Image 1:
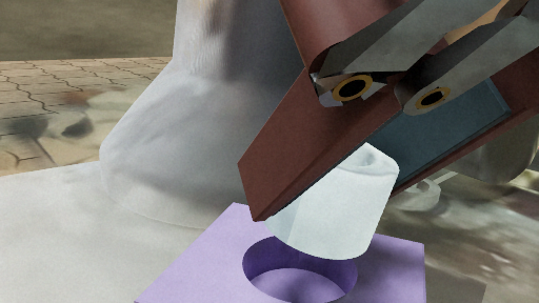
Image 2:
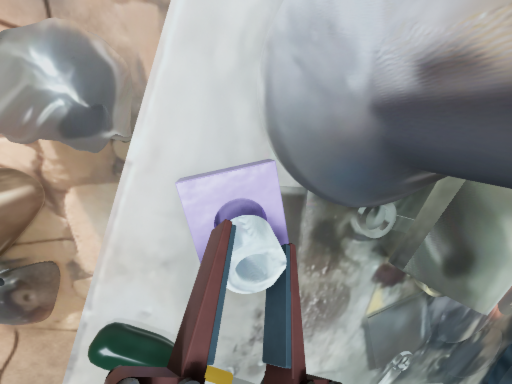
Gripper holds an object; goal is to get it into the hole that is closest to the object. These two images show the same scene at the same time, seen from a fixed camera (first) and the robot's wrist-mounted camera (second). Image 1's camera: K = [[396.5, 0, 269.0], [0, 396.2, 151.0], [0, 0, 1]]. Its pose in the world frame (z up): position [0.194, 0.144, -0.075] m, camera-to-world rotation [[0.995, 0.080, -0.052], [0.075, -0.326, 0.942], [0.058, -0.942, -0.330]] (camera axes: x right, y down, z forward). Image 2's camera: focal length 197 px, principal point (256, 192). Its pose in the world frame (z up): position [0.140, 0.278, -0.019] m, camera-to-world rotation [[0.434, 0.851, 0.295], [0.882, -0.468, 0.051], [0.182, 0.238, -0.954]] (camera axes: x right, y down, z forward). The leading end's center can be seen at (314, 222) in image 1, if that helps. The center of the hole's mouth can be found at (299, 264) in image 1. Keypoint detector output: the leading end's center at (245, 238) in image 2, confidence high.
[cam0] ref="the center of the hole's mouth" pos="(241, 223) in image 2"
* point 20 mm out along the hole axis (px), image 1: (304, 214)
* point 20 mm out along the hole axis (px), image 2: (244, 235)
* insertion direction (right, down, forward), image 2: [-0.18, -0.24, 0.95]
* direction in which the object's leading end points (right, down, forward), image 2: [-0.23, -0.41, 0.88]
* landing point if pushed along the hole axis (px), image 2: (242, 228)
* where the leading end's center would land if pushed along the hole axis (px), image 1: (309, 266)

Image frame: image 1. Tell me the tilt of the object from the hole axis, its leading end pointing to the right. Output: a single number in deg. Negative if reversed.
-11

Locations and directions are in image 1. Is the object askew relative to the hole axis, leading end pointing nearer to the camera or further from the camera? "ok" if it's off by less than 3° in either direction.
ok

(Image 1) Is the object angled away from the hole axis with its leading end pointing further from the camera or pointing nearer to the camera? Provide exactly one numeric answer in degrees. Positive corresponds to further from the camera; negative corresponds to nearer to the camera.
1

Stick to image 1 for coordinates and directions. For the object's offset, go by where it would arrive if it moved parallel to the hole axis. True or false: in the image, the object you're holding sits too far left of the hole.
False

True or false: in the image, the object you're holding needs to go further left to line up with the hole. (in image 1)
True

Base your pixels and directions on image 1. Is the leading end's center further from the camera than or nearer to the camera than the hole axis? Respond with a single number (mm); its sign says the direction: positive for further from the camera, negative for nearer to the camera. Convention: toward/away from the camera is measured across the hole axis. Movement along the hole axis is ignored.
-0.5
